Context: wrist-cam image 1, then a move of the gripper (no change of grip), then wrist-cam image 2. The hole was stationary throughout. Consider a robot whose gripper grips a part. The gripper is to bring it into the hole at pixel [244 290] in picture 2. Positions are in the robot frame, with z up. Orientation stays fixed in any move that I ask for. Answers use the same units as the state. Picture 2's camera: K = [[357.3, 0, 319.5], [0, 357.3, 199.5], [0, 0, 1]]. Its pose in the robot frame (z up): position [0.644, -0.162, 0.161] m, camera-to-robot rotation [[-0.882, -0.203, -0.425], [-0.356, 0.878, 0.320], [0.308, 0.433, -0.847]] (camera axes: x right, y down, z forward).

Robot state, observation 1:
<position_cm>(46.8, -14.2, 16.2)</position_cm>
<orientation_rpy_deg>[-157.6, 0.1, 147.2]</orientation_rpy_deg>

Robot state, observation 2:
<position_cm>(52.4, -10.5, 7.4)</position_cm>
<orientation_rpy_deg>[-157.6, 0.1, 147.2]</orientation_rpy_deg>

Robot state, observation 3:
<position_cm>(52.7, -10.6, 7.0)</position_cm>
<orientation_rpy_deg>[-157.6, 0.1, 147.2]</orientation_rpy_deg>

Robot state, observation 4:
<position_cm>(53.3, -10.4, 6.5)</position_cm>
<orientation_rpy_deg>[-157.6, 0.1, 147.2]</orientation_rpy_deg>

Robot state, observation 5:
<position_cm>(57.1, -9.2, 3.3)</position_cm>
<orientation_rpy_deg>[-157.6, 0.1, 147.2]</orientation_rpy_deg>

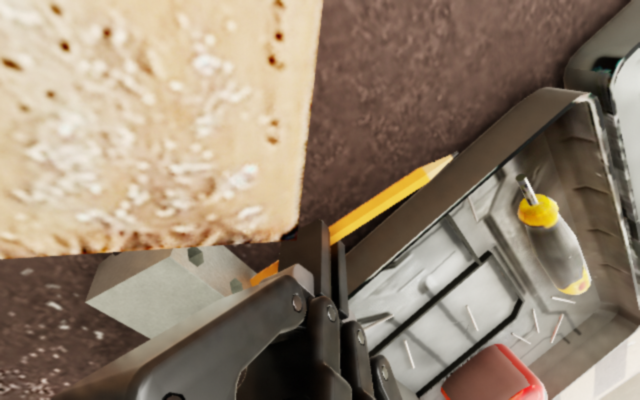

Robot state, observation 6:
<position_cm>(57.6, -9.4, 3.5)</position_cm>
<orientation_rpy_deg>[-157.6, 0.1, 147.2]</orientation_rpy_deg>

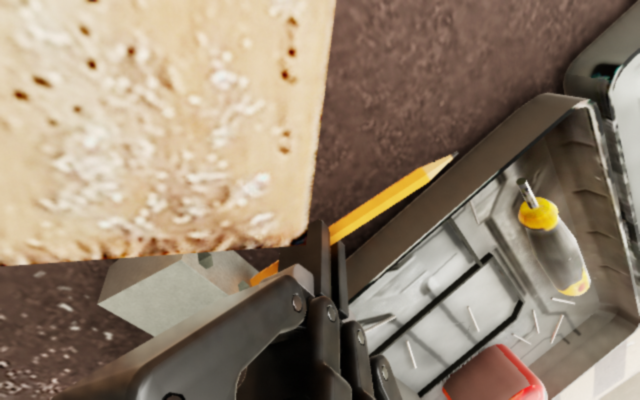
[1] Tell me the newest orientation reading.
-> [-157.6, 0.1, 147.2]
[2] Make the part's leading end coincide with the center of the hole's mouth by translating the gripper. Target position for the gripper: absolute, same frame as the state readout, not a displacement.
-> (58.1, -9.3, 3.8)
